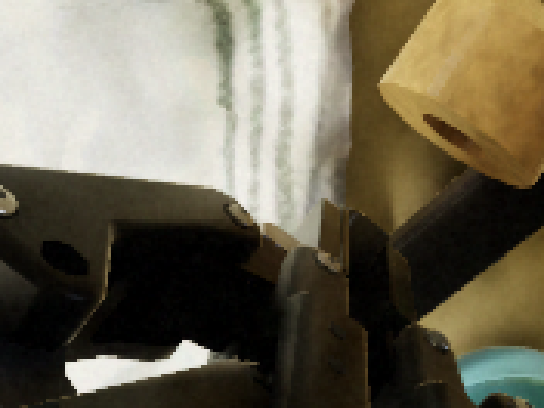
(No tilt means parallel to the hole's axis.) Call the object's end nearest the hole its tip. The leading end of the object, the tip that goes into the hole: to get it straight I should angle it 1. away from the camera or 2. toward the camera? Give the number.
2
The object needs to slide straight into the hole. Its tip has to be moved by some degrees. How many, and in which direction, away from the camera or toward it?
5.7 degrees, toward the camera.
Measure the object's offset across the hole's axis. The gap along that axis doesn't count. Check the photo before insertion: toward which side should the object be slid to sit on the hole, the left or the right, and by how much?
The right, 6 mm
